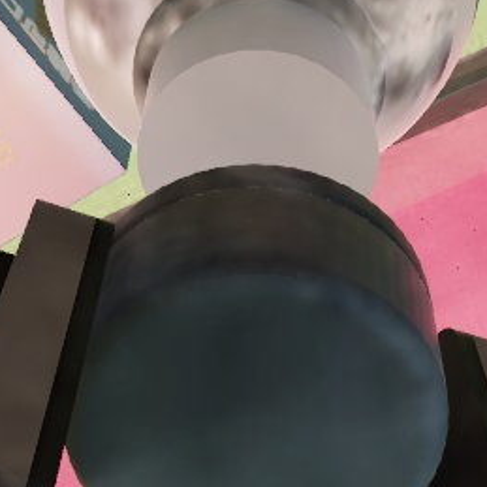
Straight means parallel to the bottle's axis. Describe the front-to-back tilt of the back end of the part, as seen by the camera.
Leaning toward the camera
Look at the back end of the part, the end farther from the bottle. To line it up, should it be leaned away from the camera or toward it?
Away
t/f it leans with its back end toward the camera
true
